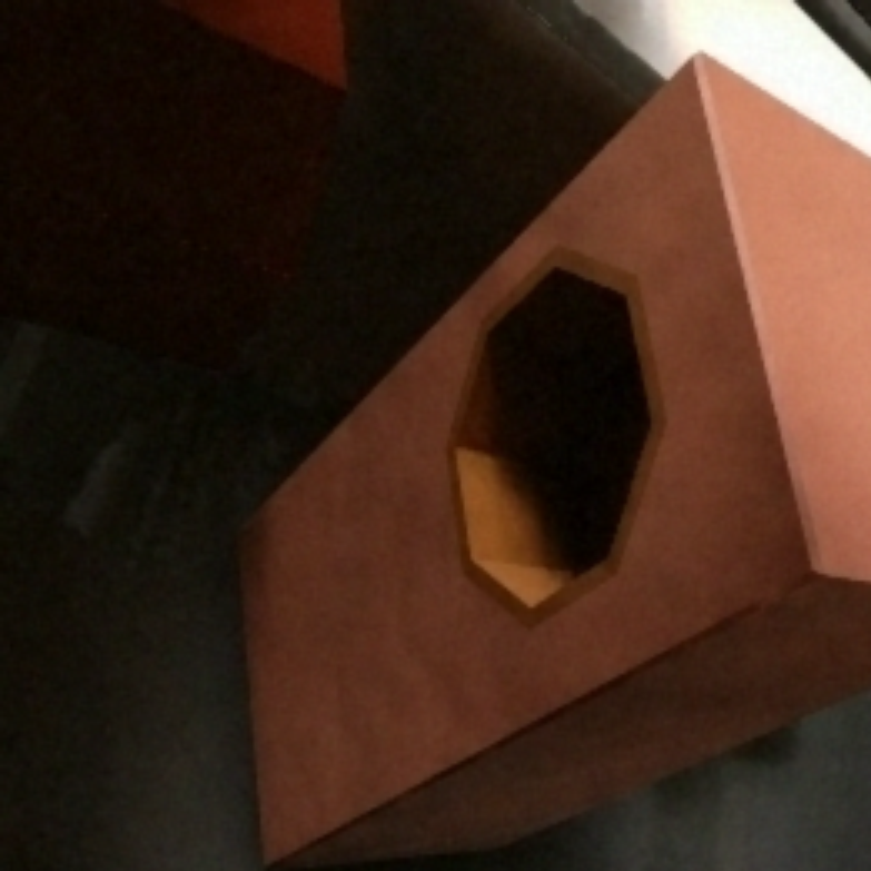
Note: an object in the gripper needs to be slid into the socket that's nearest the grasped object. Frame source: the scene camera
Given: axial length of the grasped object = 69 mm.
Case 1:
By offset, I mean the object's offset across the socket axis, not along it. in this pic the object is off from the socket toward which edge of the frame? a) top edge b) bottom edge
a
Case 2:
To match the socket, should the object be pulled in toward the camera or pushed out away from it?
Pushed out
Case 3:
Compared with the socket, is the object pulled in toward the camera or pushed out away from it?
Pulled in
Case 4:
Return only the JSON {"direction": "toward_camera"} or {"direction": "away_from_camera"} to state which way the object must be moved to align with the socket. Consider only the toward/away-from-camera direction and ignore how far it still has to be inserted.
{"direction": "away_from_camera"}
